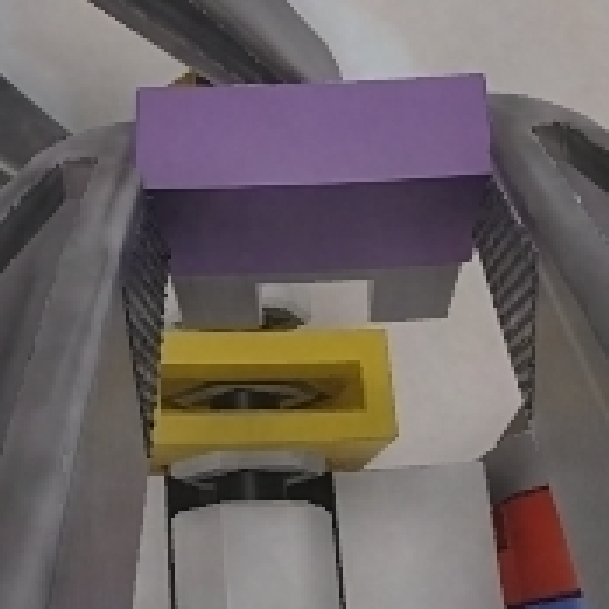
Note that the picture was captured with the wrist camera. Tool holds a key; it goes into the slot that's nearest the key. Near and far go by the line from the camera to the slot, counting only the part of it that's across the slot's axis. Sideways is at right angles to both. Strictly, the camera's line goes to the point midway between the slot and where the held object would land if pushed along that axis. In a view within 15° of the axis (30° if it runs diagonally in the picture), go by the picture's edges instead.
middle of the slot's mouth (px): [263, 389]
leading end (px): [315, 317]
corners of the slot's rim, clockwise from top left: [159, 365], [362, 362], [367, 409], [160, 413]
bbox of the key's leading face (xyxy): [195, 297, 436, 333]
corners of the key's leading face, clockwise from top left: [195, 307], [434, 297], [436, 323], [195, 333]
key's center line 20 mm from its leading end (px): [314, 246]
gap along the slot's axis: 38.6 mm
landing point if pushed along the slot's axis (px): [252, 413]
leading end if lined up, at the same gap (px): [328, 287]
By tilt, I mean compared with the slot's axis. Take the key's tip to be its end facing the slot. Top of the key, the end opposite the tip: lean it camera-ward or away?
Away
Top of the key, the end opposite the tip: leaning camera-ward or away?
Camera-ward
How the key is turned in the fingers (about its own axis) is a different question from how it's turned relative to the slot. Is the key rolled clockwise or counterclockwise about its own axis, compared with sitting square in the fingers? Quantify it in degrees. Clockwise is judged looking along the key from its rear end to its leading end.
1.6 degrees clockwise
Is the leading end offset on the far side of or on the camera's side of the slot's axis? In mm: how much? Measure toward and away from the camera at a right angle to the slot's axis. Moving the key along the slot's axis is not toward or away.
3.4 mm to the camera's side
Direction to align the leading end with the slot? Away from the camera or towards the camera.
away
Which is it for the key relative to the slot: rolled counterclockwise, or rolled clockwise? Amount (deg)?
2.3 degrees clockwise
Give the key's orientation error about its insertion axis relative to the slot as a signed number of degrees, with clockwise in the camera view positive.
2.3°
